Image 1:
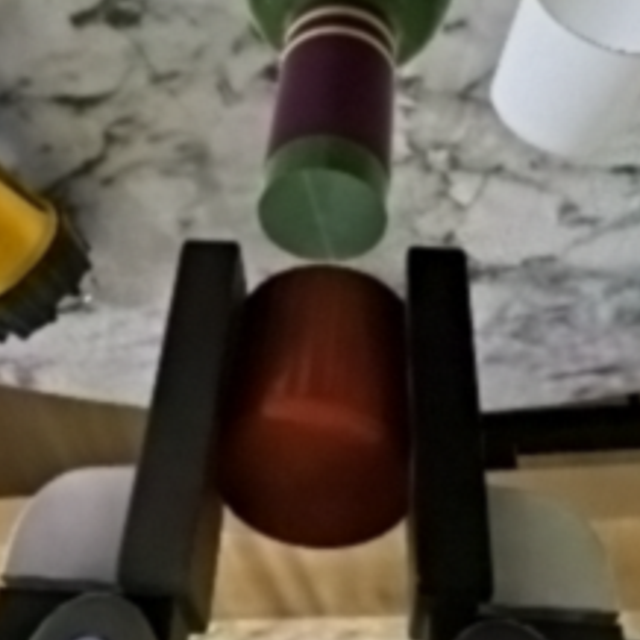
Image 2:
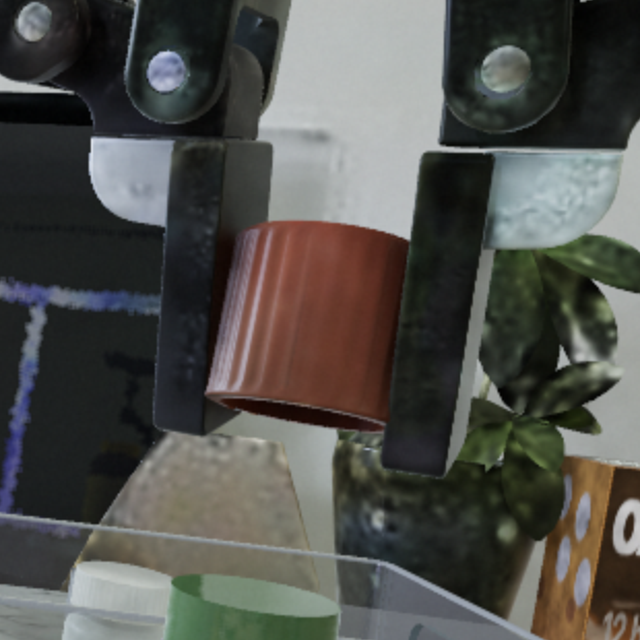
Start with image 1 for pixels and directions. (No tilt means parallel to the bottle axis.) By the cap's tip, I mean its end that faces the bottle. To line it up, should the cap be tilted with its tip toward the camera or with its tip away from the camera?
Tilt it 8° with its tip toward the camera.

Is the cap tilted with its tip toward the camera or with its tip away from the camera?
It's tilted 8° with its tip away from the camera.

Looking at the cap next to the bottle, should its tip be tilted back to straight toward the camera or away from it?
Its tip should be tilted back toward the camera.

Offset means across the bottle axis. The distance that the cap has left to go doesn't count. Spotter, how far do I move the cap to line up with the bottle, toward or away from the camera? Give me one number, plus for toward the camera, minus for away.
-2.1 mm

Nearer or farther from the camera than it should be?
nearer

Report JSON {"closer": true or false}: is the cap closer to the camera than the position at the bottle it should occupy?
{"closer": true}

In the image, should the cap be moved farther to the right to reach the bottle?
No

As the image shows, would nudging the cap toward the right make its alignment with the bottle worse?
Yes

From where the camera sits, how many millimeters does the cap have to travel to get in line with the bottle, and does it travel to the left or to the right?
2.2 mm, to the left
